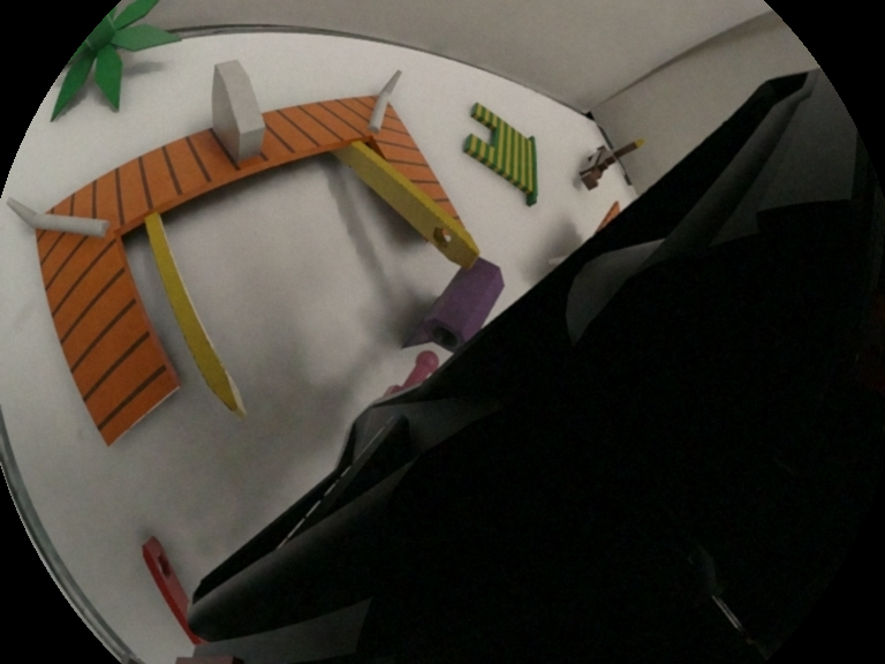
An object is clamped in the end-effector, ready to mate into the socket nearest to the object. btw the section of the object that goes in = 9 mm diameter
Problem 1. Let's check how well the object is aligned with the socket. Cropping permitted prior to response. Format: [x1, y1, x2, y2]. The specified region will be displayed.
[380, 310, 500, 430]
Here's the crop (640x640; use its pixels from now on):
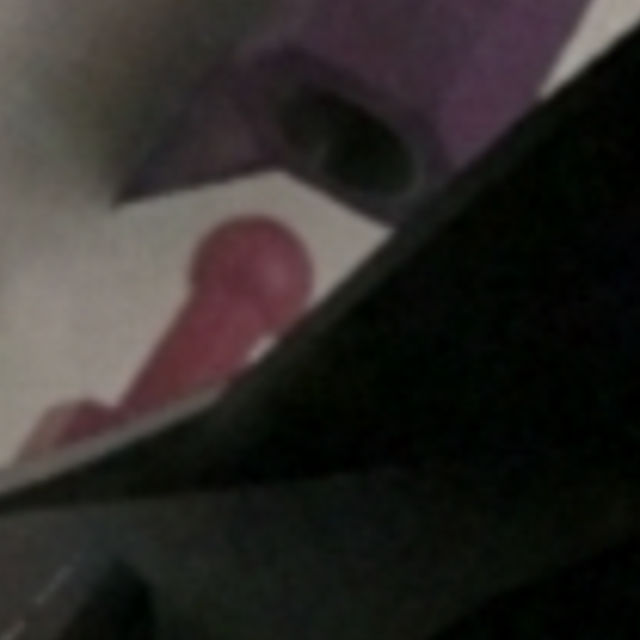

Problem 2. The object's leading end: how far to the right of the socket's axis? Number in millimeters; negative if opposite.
-0.4

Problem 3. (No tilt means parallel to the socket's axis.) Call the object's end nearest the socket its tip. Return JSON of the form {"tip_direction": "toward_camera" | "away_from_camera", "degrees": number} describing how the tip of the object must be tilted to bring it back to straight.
{"tip_direction": "toward_camera", "degrees": 7.3}

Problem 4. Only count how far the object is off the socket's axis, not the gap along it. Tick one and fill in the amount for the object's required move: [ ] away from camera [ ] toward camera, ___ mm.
Toward camera, 6.8 mm

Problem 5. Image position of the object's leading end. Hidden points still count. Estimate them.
(279, 231)

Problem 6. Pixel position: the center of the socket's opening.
(343, 142)

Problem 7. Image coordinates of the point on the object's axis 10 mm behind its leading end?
(212, 337)

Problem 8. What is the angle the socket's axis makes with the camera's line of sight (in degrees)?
61.6°

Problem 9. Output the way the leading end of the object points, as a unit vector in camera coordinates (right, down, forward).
[0.44, -0.68, 0.59]

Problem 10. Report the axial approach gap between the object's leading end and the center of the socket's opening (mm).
5.1 mm

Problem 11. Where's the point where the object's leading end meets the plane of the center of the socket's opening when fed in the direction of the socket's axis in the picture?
(314, 177)
